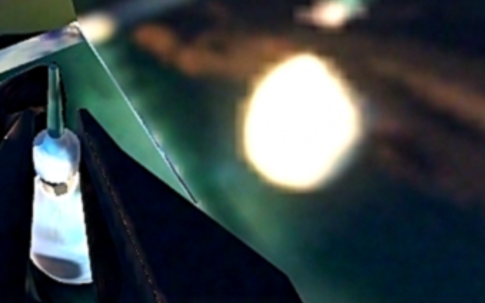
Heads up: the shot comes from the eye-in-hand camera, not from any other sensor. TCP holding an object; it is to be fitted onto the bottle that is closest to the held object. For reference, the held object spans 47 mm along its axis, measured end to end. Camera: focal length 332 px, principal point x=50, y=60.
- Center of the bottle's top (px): x=54, y=170
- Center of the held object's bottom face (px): x=56, y=161
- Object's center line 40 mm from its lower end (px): x=53, y=84
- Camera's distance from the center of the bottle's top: 12.6 cm
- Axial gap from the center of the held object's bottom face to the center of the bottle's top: 0.56 cm
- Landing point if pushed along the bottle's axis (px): x=59, y=169
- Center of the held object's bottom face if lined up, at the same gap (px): x=51, y=162
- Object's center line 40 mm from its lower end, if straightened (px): x=31, y=85
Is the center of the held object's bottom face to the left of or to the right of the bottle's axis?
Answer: Right
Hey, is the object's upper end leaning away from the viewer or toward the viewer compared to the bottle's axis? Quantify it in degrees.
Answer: Toward, 3 deg
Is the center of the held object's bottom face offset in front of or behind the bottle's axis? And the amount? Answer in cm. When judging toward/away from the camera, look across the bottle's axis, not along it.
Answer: In front, 0.05 cm
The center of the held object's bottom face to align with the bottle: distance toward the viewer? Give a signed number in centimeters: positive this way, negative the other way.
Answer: -0.05
